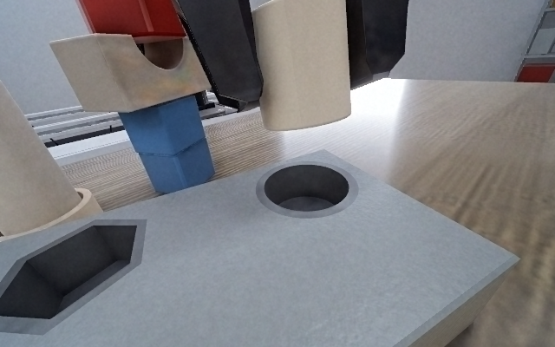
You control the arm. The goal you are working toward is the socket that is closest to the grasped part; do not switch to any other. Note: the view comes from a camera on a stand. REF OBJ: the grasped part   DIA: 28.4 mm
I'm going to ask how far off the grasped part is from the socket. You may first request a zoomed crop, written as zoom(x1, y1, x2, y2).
zoom(150, 0, 470, 320)
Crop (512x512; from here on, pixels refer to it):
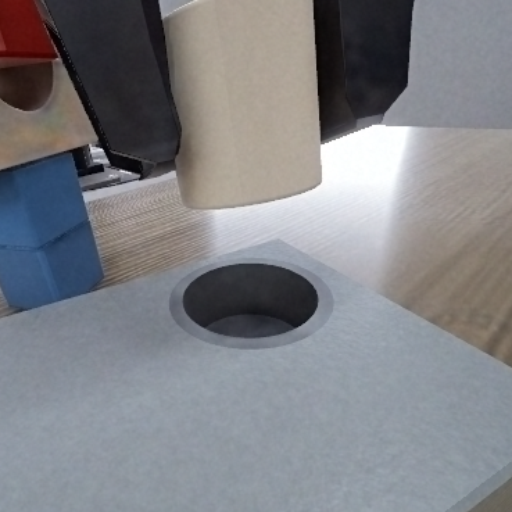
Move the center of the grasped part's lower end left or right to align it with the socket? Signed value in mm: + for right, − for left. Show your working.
Bottom at [250, 193], socket at [248, 294]
Gap along the axis ≈ 24.7 mm
Pushed straight in, it lands at [251, 293]
Its miss has a component of 3.0 px right
Scale that way ≈ 4.14 px/mm
Offset = 3.0 / 4.14 = 0.7 mm
Final answer: -0.7
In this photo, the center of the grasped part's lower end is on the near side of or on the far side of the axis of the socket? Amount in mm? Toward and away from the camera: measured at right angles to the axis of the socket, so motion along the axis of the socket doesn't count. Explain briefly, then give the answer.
Bottom at [250, 193], socket at [248, 294]
Gap along the axis ≈ 24.7 mm
Pushed straight in, it lands at [251, 293]
Its miss has a component of 1.0 px to the far side
Scale that way ≈ 2.24 px/mm
Offset = 1.0 / 2.24 = 0.4 mm
Final answer: Far side, 0.4 mm
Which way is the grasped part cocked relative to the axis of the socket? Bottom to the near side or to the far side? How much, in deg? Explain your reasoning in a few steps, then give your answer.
If it were straight, the grasped part would be seen about 74° from end-on
It's seen about 81° from end-on
Its back end leans 81 - 74 = 7° to the far side, so its bottom points to the near side
Final answer: Near side, 7 degrees
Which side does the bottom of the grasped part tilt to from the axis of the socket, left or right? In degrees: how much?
Right, 7 degrees
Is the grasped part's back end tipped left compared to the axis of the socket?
Yes
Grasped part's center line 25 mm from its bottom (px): [231, 54]
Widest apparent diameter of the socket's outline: 136 px
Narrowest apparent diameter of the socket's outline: 75 px
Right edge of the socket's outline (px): [317, 293]
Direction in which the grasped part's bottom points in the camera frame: [0.18, 0.91, 0.36]
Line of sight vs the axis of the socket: 57 degrees
